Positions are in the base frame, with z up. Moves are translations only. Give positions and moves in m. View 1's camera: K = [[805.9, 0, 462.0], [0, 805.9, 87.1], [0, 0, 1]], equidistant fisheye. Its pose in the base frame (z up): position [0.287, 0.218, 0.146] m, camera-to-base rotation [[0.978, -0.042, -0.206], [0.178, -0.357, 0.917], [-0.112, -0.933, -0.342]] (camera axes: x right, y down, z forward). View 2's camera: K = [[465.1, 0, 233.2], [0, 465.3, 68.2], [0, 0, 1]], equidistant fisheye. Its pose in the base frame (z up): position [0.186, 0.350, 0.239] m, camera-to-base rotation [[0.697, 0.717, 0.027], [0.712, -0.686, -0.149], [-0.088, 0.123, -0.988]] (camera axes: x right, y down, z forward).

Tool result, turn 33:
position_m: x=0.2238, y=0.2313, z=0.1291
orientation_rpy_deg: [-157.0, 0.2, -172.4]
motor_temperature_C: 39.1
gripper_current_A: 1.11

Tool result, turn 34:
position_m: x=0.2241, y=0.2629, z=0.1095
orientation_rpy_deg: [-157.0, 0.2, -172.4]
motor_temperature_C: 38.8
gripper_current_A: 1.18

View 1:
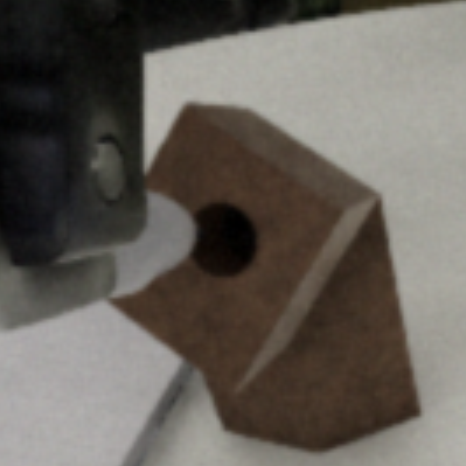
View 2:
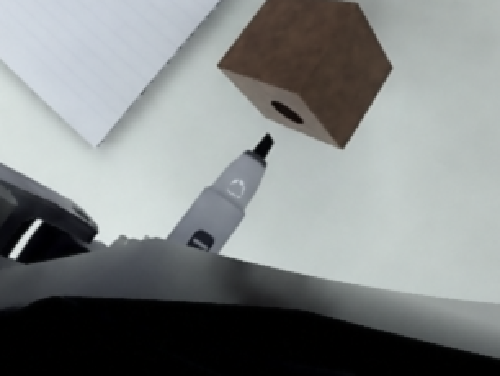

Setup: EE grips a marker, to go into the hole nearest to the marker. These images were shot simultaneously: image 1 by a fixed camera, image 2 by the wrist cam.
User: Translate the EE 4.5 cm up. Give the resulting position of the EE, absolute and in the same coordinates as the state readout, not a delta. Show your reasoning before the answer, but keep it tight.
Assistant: Now at x=0.2241, y=0.2629, z=0.1095
Move by x=0.0000, y=0.0000, z=0.0450
x: 0.2241 + 0.0000 = 0.2241
y: 0.2629 + 0.0000 = 0.2629
z: 0.1095 + 0.0450 = 0.1545
Answer: x=0.2241, y=0.2629, z=0.1545

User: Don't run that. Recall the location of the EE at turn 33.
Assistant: x=0.2238, y=0.2313, z=0.1291

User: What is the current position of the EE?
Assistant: x=0.2241, y=0.2629, z=0.1095
